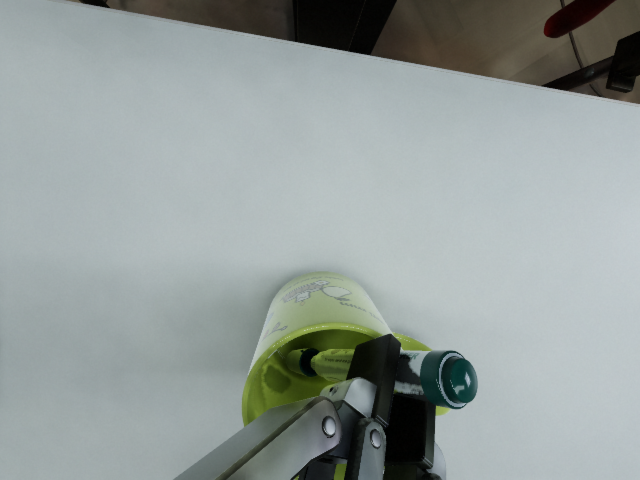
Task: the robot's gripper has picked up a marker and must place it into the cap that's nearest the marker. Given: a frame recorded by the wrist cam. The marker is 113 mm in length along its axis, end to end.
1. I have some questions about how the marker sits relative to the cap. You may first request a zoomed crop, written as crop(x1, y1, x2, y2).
crop(270, 310, 370, 410)
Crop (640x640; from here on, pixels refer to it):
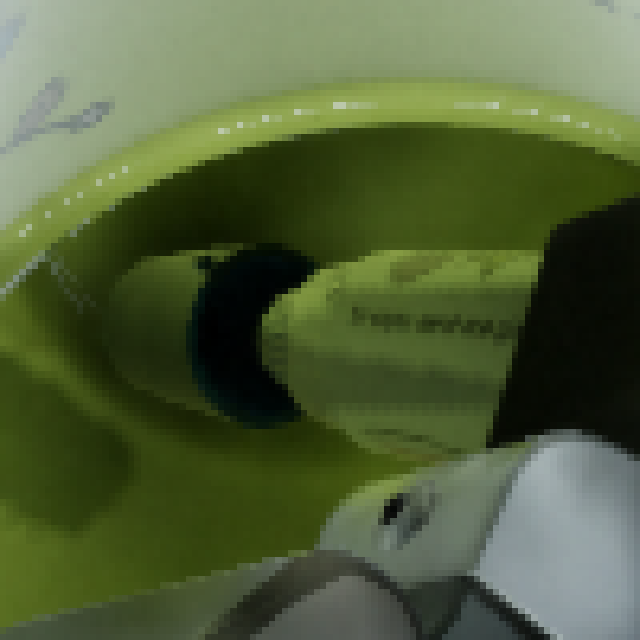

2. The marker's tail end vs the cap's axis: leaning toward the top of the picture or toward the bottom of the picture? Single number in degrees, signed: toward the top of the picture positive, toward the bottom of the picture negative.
0

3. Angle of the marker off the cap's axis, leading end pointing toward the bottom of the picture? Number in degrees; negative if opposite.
0

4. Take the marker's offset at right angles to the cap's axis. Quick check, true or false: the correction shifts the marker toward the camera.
False

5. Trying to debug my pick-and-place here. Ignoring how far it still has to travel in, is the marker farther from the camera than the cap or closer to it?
Closer

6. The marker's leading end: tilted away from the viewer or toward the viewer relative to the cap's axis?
Toward
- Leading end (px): (263, 335)
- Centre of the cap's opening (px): (267, 335)
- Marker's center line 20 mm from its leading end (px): (367, 347)
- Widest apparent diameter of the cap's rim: 159 px
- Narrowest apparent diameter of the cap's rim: 134 px
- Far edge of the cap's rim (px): (333, 342)
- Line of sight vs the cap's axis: 24°
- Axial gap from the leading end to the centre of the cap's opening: 6 mm
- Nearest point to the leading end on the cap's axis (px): (289, 337)
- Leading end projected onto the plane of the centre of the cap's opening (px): (241, 332)
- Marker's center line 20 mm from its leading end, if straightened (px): (352, 344)
